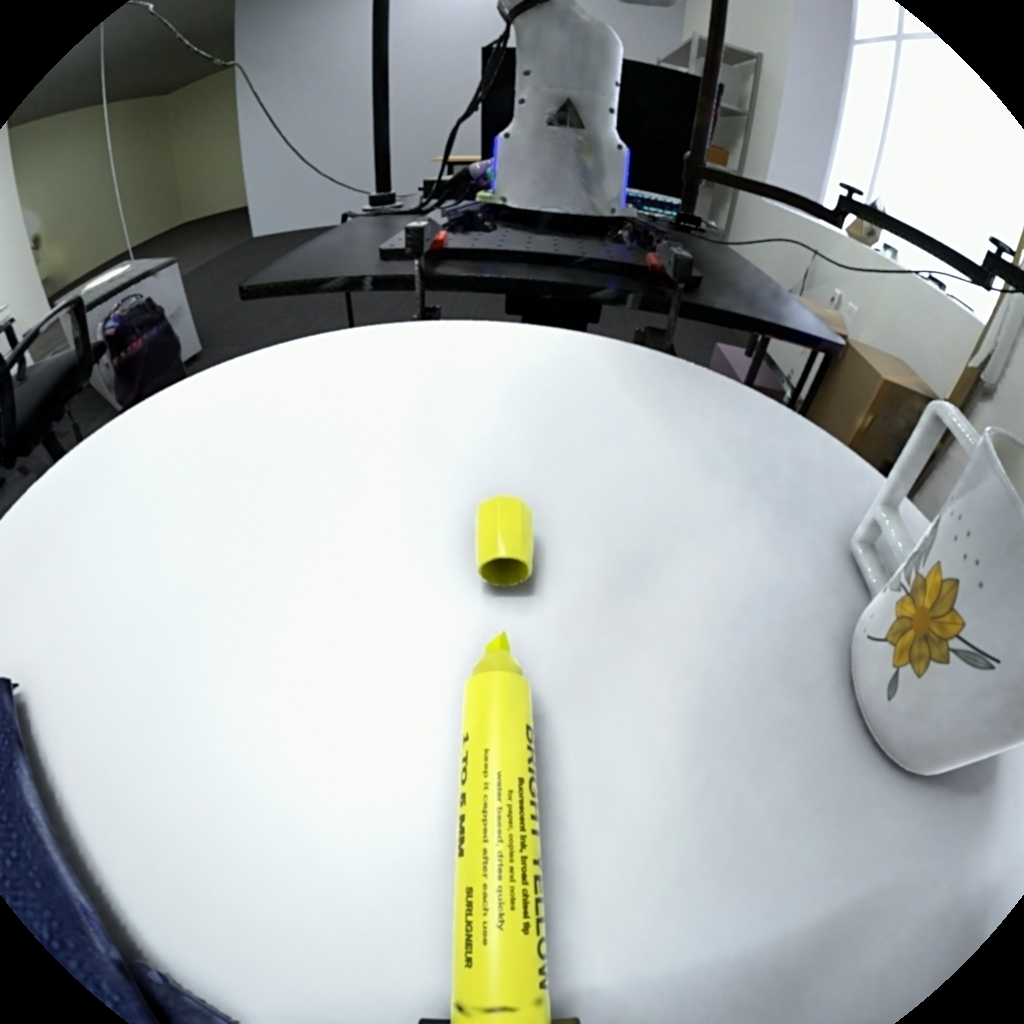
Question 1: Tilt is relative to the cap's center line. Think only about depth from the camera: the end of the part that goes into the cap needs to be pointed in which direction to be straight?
Toward the camera
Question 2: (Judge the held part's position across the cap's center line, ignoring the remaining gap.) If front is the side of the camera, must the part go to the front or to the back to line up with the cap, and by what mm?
To the back, 4.4 mm.
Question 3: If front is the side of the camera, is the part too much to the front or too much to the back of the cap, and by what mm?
Too much to the front, 4.4 mm.
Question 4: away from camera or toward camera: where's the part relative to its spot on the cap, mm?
toward camera, 4.4 mm
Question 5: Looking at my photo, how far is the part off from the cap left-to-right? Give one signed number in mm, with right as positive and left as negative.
-1.9 mm
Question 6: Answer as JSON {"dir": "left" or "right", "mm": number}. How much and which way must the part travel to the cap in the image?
{"dir": "right", "mm": 1.9}
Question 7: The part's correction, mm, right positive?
1.9 mm
